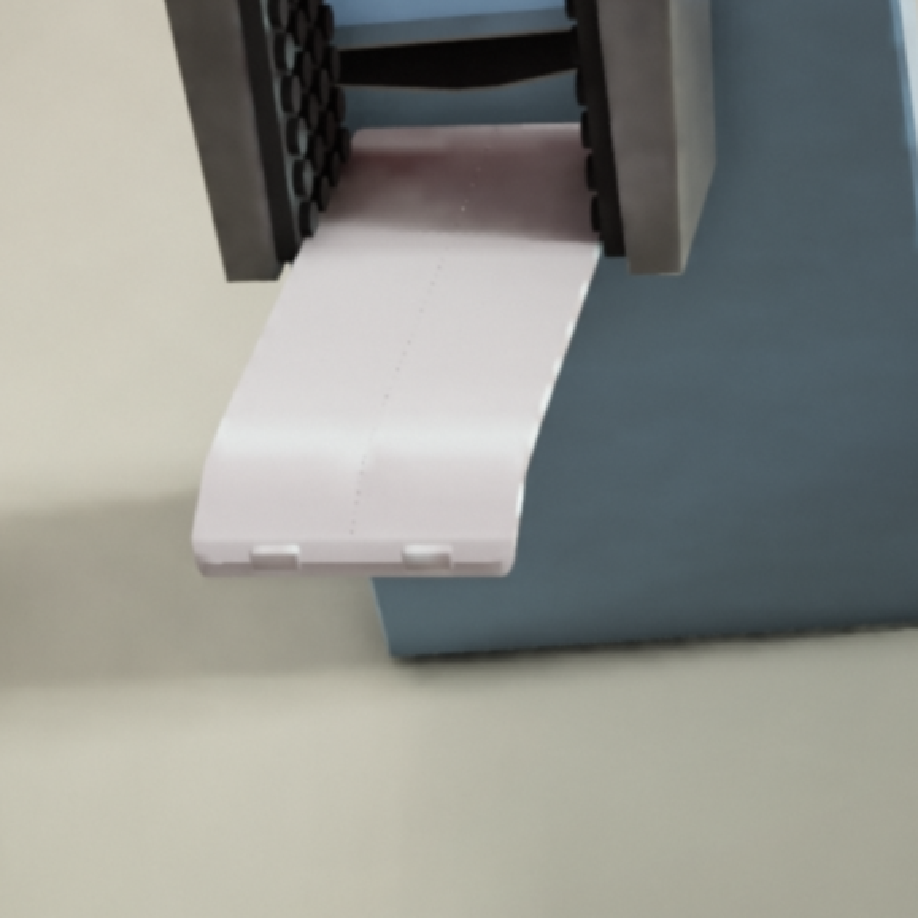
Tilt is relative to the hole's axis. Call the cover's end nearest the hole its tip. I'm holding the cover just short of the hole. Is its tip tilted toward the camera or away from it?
Away from the camera.
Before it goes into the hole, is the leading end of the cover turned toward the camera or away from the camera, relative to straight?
away
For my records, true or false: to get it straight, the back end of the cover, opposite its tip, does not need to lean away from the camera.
False
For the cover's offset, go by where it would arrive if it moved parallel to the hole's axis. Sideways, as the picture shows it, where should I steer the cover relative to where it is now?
Further left
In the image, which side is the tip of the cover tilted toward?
Right
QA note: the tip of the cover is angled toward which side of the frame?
Right
